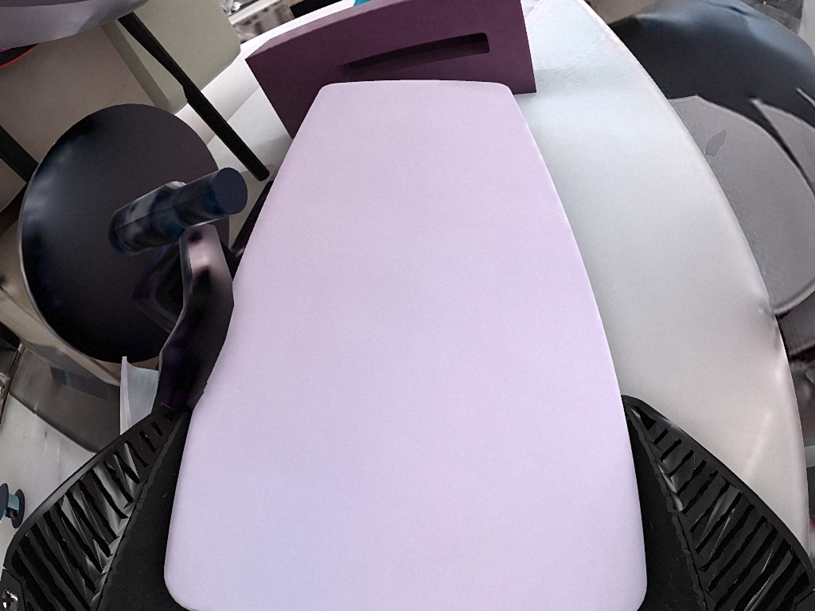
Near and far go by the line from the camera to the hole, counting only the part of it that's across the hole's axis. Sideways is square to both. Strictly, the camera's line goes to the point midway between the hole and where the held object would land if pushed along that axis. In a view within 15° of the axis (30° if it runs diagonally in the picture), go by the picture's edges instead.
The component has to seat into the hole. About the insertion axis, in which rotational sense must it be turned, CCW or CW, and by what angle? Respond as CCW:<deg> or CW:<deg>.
CCW:16.5

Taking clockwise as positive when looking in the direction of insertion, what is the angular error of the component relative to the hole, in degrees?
16.5°

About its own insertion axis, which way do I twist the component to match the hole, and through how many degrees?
Counterclockwise, through 16.5 degrees.

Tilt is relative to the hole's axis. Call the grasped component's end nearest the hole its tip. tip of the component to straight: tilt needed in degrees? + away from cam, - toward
-6.8°

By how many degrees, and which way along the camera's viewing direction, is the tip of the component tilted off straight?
6.8° away from the camera

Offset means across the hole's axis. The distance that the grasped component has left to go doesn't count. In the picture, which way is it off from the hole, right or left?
right

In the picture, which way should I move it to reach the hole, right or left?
left

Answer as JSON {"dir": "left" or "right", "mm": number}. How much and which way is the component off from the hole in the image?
{"dir": "right", "mm": 8.4}

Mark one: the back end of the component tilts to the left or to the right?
right

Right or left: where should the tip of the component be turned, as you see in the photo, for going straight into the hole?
right

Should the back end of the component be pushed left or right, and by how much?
Left, 6.6°
